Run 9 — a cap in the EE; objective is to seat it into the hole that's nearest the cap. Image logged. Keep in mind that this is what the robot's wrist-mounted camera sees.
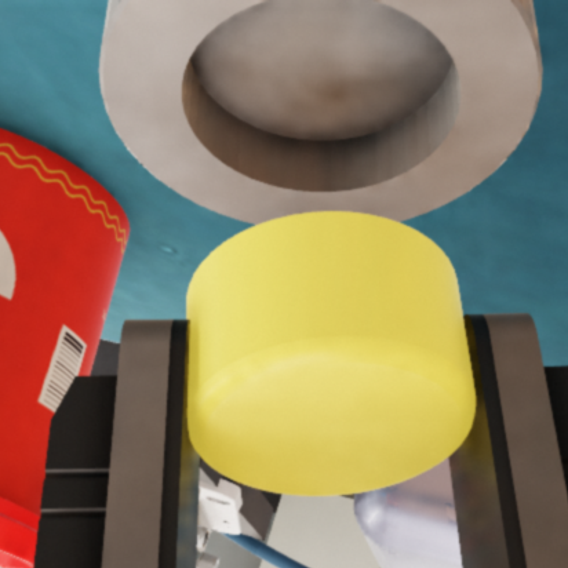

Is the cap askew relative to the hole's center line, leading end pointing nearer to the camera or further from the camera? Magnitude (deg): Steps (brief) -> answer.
If it were straight, the cap would be seen about 58° from end-on
It's seen about 52° from end-on
Its rear end leans 58 - 52 = 6° nearer to the camera, so its leading end points further from the camera
Final answer: further, 6°
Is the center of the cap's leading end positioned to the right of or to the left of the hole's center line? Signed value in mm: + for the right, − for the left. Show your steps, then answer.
Leading end at (322, 302), hole at (321, 104)
Gap along the axis ≈ 32.0 mm
Pushed straight in, it lands at (322, 96)
Its miss has a component of 1.3 px to the right
Scale that way ≈ 7.6 px/mm
Offset = 1.3 / 7.6 = 0.2 mm
Final answer: 0.2
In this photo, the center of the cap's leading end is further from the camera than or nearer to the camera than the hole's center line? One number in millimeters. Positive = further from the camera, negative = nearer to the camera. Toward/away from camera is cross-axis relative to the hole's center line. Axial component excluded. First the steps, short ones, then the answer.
Leading end at (322, 302), hole at (321, 104)
Gap along the axis ≈ 32.0 mm
Pushed straight in, it lands at (322, 96)
Its miss has a component of 8.2 px nearer to the camera
Scale that way ≈ 5.39 px/mm
Offset = 8.2 / 5.39 = 1.5 mm
Final answer: -1.5
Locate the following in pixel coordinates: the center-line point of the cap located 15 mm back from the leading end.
(331, 414)
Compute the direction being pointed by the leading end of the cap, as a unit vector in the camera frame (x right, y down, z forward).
[-0.07, -0.81, 0.59]
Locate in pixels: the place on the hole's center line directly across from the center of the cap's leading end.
(321, 309)
